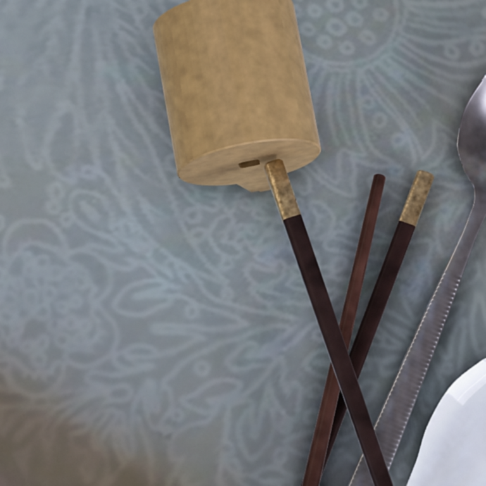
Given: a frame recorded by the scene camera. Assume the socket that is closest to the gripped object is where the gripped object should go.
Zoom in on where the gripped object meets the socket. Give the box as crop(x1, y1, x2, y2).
crop(230, 110, 340, 220)
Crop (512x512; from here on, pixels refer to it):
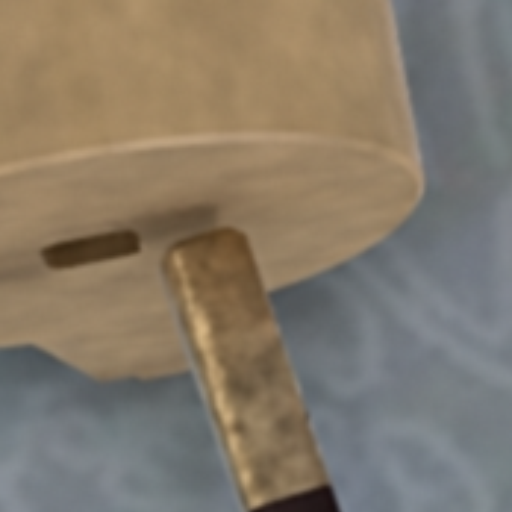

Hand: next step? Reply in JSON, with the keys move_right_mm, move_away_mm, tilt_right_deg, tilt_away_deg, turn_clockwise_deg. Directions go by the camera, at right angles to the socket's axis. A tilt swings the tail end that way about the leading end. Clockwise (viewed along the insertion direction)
{"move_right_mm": -8.2, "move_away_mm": 5.1, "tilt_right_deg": -8, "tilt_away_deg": 1, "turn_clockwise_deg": -8}
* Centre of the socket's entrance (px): (91, 249)
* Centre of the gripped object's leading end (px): (199, 244)
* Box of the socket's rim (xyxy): [36, 227, 147, 271]
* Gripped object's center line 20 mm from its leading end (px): (281, 483)
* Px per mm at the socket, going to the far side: 3.4
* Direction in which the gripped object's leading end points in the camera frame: [-0.31, -0.92, 0.24]
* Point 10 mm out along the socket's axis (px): (114, 373)
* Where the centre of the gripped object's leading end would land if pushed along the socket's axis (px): (193, 213)
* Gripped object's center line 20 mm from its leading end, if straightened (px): (244, 494)
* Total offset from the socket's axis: 9.7 mm
